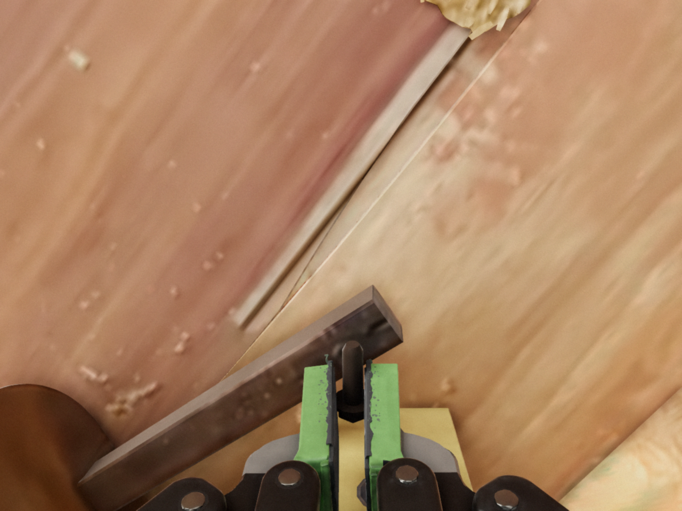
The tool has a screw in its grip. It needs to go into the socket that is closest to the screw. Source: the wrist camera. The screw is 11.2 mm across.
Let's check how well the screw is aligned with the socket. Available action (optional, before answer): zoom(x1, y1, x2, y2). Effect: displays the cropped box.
zoom(210, 231, 490, 511)
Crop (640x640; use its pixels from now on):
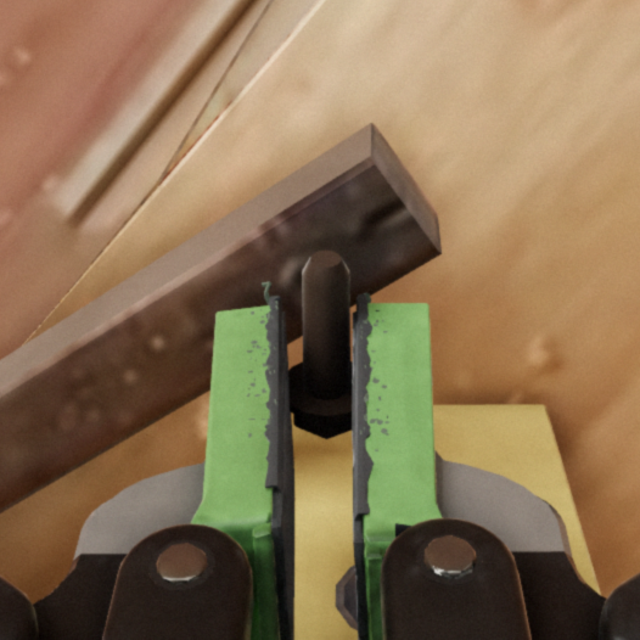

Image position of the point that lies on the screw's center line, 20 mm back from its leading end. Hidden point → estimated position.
[325, 277]

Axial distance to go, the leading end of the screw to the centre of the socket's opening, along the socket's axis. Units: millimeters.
24 mm

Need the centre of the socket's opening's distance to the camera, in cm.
17.3 cm

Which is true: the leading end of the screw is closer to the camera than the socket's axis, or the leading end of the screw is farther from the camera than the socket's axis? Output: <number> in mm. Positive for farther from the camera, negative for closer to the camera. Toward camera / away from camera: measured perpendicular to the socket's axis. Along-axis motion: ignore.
+2

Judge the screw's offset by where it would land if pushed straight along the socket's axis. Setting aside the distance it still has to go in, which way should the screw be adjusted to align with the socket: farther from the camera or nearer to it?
Nearer

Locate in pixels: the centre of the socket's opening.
[409, 596]

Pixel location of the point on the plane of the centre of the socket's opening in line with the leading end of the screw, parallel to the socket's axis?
[331, 586]

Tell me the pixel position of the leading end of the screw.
[327, 416]

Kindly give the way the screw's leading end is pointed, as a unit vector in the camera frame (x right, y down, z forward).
[0.02, 0.91, 0.40]

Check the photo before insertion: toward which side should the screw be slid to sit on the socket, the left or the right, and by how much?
The right, 10 mm

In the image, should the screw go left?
No

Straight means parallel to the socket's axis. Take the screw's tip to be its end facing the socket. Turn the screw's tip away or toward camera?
toward

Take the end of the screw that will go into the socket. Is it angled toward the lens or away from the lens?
Away from the lens

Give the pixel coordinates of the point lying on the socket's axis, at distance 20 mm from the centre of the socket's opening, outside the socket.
[409, 450]

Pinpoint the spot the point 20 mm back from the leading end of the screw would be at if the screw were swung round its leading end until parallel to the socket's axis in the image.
[323, 261]
